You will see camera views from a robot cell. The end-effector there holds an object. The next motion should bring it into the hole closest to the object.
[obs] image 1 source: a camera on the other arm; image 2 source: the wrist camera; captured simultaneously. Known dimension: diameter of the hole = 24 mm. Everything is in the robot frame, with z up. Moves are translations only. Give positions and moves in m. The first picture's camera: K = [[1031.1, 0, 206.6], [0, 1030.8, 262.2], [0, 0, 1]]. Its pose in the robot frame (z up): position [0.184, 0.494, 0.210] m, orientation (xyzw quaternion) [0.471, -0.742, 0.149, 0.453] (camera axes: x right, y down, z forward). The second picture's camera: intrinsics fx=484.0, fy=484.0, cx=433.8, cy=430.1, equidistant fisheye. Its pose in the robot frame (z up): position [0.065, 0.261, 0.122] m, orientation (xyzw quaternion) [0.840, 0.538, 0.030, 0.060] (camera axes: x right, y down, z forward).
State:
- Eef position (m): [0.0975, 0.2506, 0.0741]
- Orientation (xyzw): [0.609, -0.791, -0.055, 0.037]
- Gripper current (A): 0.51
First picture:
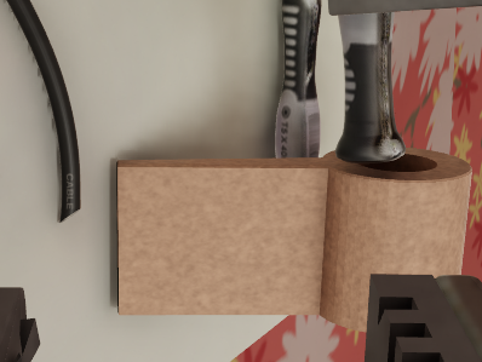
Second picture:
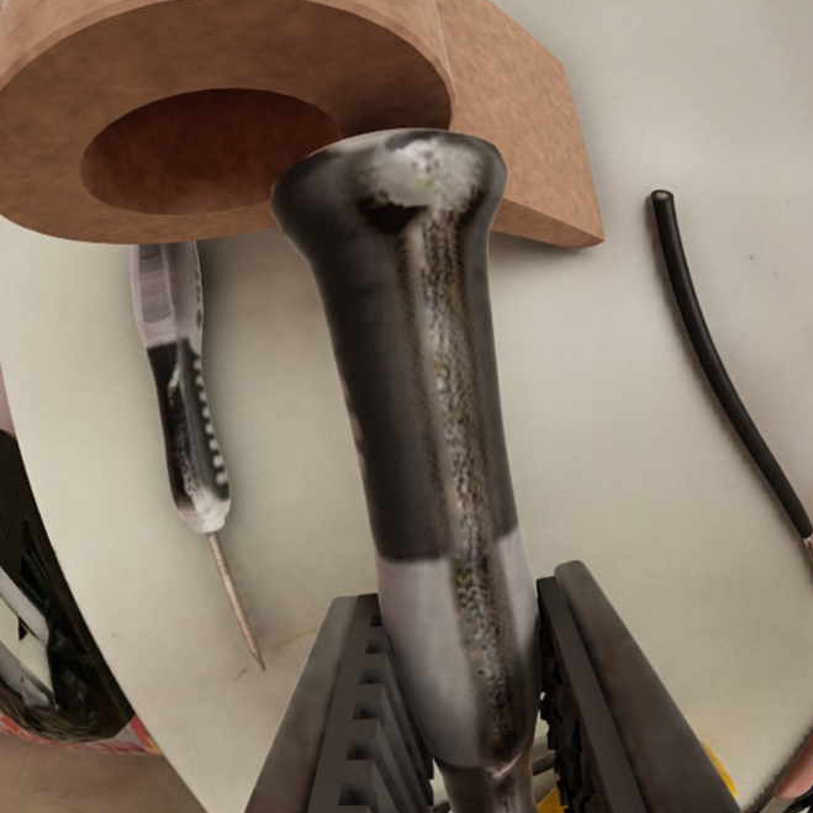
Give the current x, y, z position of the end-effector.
[0.0975, 0.2506, 0.0741]
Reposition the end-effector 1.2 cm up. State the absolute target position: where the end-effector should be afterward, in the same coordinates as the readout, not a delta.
[0.0975, 0.2506, 0.0861]
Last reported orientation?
[0.609, -0.791, -0.055, 0.037]
